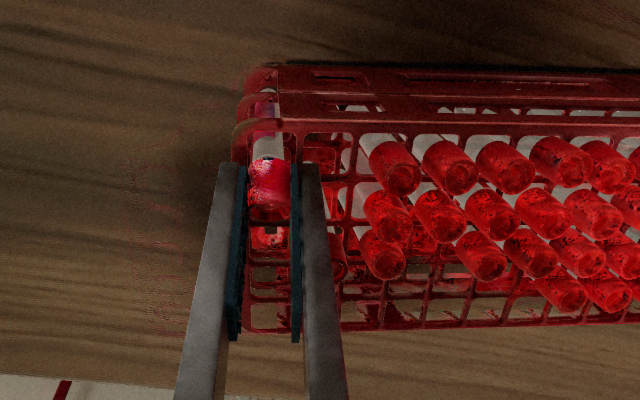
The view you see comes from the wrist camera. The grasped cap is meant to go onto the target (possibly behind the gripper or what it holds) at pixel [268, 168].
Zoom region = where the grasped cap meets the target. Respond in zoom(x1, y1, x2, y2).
zoom(210, 90, 340, 220)
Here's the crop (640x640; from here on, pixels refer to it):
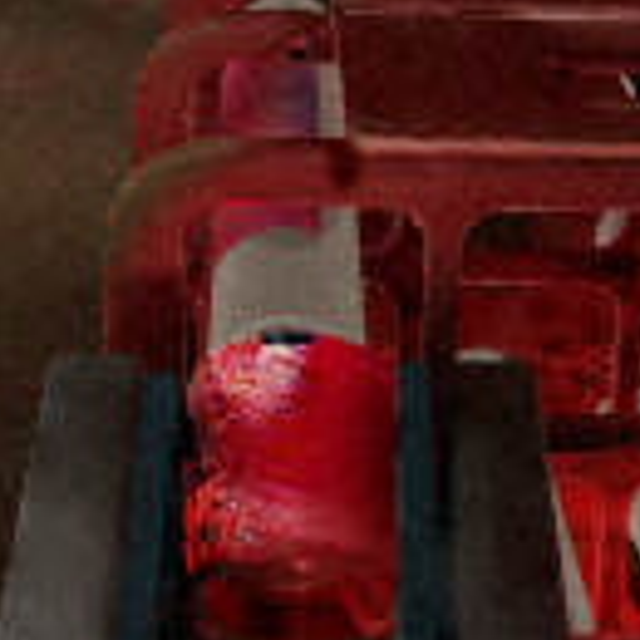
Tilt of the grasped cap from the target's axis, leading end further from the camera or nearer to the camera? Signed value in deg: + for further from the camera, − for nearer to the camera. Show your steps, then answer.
If it were straight, the grasped cap would be seen about 28° from end-on
It's seen about 56° from end-on
Its rear end leans 56 - 28 = 28° further from the camera, so its leading end points nearer to the camera
Answer: -28
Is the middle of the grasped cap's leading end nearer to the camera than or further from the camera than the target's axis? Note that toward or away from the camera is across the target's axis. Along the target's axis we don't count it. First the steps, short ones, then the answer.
Leading end at [296, 391], target at [286, 386]
Gap along the axis ≈ 4.9 mm
Pushed straight on, it lands at [296, 358]
Its miss has a component of 27.8 px nearer to the camera
Scale that way ≈ 12.8 px/mm
Offset = 27.8 / 12.8 = 2.2 mm
Answer: nearer
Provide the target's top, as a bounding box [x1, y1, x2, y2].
[204, 312, 368, 457]
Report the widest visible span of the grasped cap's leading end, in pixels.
214 px
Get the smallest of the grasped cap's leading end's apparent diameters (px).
119 px
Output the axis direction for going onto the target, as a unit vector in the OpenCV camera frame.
[-0.09, -0.52, 0.85]
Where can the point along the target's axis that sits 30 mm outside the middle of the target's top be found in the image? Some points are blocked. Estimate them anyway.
[285, 622]
